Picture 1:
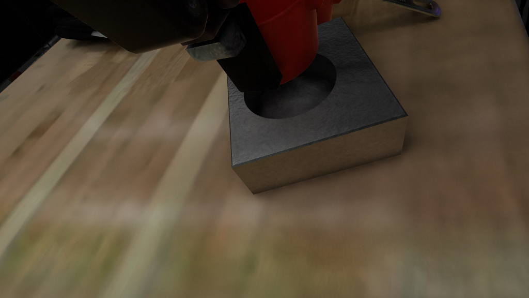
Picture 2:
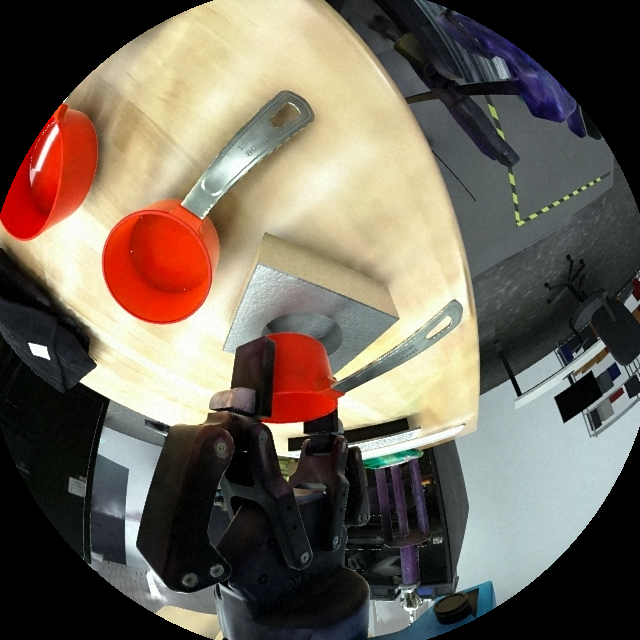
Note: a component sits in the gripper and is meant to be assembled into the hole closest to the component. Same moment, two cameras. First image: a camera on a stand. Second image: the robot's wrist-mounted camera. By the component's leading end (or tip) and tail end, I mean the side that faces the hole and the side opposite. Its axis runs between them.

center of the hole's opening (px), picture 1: x=287, y=82
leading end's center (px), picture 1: x=272, y=55
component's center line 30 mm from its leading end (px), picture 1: x=255, y=2
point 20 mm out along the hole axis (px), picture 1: x=278, y=51
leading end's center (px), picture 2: x=284, y=355
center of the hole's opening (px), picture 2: x=302, y=340
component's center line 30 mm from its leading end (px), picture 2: x=288, y=402
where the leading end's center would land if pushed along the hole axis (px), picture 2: x=284, y=339
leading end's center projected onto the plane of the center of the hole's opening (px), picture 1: x=278, y=73
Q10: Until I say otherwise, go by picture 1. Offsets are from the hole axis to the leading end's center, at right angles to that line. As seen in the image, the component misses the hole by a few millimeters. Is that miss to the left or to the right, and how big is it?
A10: To the left, 3 mm
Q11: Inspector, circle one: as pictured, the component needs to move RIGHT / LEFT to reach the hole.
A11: Right
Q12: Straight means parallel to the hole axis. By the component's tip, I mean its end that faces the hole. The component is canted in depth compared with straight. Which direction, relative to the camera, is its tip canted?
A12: Away from the camera
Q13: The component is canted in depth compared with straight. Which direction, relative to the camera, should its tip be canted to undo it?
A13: Toward the camera
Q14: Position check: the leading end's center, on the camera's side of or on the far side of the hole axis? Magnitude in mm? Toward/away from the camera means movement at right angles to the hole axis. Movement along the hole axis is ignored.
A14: far side, 11 mm
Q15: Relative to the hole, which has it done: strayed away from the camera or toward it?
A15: away
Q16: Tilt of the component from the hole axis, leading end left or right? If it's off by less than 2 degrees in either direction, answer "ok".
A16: ok
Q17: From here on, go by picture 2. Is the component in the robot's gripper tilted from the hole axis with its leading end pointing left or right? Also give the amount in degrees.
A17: left, 5 degrees
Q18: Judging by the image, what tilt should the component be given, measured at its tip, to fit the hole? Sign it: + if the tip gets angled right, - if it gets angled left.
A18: 5°
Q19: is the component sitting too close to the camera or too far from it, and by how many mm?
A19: too close to the camera, 1 mm
